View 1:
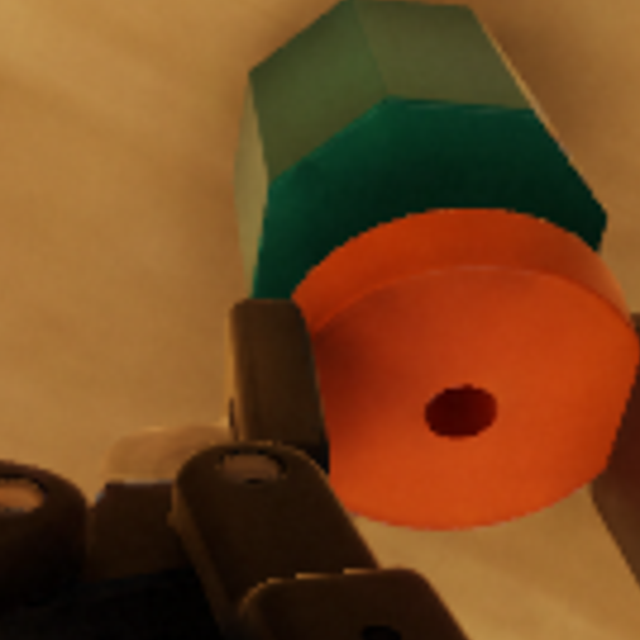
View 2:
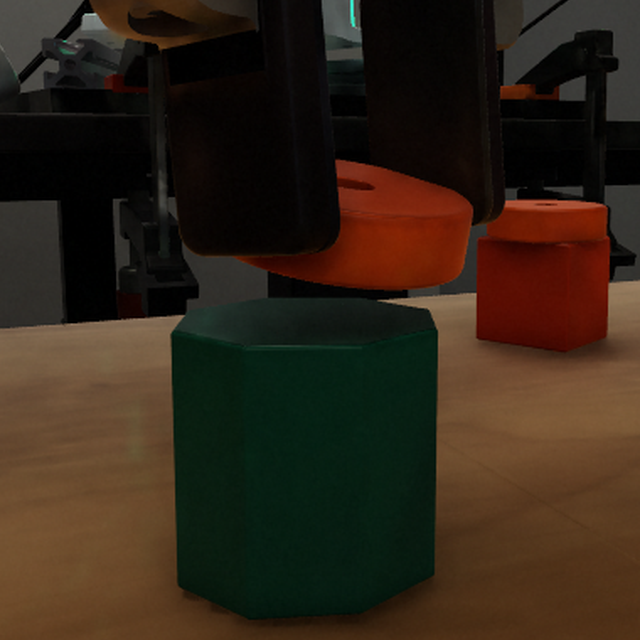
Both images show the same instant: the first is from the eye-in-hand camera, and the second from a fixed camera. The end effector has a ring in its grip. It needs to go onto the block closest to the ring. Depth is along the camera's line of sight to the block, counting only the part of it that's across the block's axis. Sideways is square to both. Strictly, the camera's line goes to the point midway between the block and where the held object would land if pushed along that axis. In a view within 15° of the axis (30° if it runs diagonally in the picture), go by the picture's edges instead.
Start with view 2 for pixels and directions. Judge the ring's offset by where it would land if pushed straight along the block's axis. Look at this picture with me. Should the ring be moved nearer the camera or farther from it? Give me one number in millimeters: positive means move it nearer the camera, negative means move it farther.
-2.1 mm

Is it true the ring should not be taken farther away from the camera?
No

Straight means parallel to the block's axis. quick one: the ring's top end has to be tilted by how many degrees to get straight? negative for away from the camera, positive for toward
-8.2°
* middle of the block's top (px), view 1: [425, 264]
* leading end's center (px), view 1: [447, 346]
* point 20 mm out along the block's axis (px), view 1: [456, 352]
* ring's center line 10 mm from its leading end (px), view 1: [460, 410]
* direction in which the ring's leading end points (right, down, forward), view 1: [0.02, -0.66, 0.75]
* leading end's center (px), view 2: [336, 250]
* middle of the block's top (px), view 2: [307, 318]
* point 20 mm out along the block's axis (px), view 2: [306, 182]
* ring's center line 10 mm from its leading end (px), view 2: [347, 182]
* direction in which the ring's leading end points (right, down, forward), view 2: [-0.19, 0.95, 0.26]
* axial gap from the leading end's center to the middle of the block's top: 10.4 mm
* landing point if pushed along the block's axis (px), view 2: [337, 320]
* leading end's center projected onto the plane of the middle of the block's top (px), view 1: [431, 301]
